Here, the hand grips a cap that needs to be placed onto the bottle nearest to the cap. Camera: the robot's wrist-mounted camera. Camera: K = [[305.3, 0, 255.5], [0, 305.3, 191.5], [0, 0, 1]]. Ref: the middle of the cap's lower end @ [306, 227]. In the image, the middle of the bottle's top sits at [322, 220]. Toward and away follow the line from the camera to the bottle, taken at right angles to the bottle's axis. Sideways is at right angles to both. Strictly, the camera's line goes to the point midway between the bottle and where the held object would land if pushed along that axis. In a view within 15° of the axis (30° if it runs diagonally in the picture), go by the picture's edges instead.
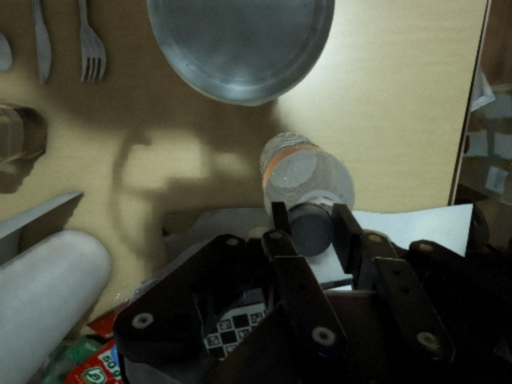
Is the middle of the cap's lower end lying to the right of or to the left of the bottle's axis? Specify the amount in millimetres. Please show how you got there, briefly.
Leading end at [306, 227], bottle at [322, 220]
Gap along the axis ≈ 3.9 mm
Pushed straight on, it lands at [305, 224]
Its miss has a component of 16.9 px left
Scale that way ≈ 1.75 px/mm
Offset = 16.9 / 1.75 = 9.7 mm
Answer: left, 9.7 mm
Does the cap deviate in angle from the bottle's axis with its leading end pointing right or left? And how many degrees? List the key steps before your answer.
Leading end at [306, 227]
10 mm back along its center line: [309, 234]
If it were straight, that would be at [309, 234]
The difference has a component of 0.2 px right
At about 1.89 px/mm, that's 0.2 / 1.89 = 0.1 mm
Its back end leans asin(0.1 / 10) = 1° that way, so its leading end points left
Answer: left, 1 degree
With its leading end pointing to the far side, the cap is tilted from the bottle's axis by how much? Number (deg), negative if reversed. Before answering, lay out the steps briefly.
If it were straight, the cap would be seen about 24° from end-on
It's seen about 23° from end-on
Its back end leans 24 - 23 = 1° to the near side, so its leading end points to the far side
Answer: 1
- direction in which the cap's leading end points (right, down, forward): [-0.01, -0.26, 0.97]
